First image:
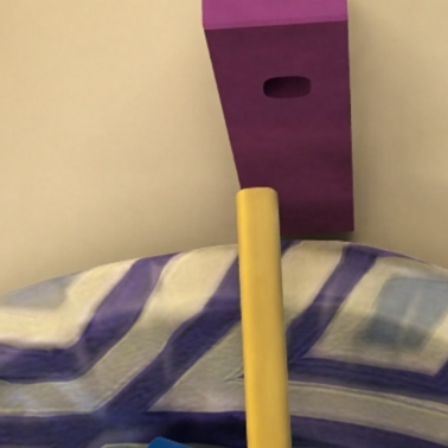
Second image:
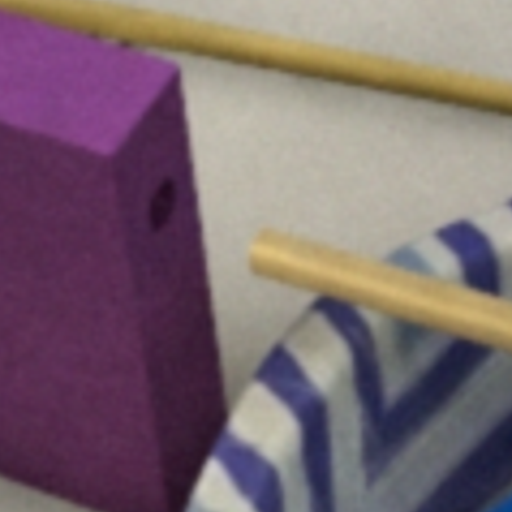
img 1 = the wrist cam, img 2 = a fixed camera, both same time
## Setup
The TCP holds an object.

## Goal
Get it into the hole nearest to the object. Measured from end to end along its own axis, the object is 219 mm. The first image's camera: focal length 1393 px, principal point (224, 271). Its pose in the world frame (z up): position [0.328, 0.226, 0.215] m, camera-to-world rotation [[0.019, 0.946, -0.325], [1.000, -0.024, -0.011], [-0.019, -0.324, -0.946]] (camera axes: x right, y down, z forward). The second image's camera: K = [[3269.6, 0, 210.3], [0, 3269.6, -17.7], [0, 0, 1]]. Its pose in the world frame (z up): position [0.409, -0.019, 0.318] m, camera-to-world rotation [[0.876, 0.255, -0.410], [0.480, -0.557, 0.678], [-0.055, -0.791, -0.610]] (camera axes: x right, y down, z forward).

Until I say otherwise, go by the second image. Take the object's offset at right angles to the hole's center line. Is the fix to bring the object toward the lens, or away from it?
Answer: Away from the lens, 4.7 mm.

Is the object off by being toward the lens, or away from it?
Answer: Toward the lens, 4.7 mm.

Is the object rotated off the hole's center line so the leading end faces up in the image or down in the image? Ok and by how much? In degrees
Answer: 1° down
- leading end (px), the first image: (256, 194)
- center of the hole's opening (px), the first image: (287, 87)
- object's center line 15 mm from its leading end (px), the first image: (262, 311)
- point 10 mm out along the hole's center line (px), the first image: (290, 159)
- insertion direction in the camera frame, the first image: [-0.02, -0.95, 0.32]
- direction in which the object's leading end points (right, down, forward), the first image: [-0.04, -0.94, 0.33]
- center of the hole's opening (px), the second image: (162, 205)
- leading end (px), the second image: (257, 249)
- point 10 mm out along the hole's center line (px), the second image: (234, 228)
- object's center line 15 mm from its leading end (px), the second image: (372, 284)
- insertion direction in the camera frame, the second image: [-0.88, -0.25, 0.41]
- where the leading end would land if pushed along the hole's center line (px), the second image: (143, 212)
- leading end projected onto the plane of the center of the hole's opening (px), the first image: (253, 80)

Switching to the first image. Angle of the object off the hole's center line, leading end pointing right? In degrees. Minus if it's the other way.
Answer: -1
